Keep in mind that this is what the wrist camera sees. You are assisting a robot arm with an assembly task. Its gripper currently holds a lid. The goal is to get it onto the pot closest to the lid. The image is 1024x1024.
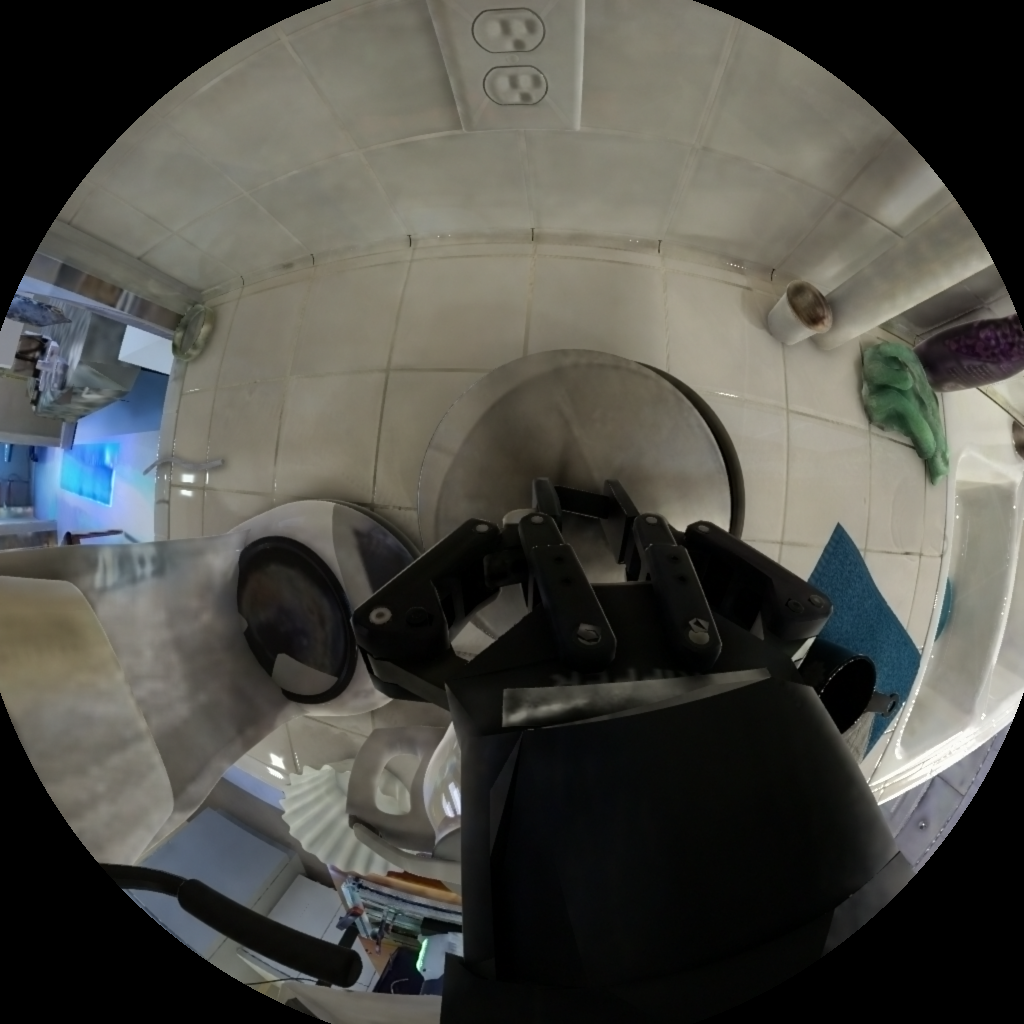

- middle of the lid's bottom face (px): [576, 504]
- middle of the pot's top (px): [613, 503]
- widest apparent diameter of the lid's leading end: 314 px
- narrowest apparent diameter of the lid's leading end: 307 px
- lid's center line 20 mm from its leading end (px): [578, 503]
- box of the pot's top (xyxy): [463, 357, 746, 648]
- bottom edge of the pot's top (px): [607, 648]
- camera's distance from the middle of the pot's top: 21.4 cm
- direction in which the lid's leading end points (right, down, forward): [0.12, 0.00, 0.99]
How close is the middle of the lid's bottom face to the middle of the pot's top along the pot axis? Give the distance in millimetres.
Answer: Unclear from nearly end-on: roughly 5 to 27 mm. A look from the side would help.
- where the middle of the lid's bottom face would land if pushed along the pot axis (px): [575, 504]
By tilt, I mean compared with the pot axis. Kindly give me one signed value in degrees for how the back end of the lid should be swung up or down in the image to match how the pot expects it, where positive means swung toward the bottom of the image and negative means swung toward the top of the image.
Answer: +2°
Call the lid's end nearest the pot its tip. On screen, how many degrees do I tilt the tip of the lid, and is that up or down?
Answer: 2°, up
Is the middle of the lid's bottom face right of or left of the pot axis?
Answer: left
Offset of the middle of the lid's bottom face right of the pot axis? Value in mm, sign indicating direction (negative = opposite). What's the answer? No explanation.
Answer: -21.7
